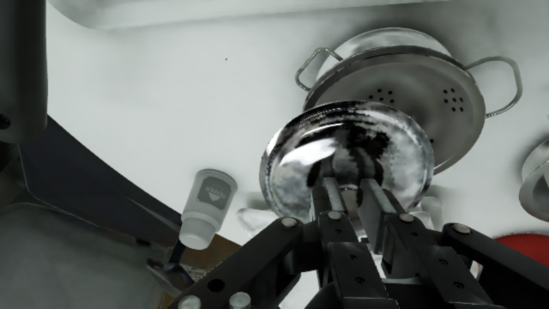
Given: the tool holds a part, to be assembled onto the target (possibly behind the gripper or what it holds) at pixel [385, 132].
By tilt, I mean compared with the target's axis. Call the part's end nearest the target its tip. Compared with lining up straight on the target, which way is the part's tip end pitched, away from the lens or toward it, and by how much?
Away from the lens, 12°
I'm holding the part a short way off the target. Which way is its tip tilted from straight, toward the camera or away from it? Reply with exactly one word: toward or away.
away
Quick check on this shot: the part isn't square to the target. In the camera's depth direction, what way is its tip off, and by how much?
Away from the camera, 12°
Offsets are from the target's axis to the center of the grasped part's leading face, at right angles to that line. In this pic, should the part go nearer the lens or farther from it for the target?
Nearer
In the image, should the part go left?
No
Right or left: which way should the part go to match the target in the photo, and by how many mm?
Right, 24.0 mm
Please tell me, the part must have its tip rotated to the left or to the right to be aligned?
To the right.
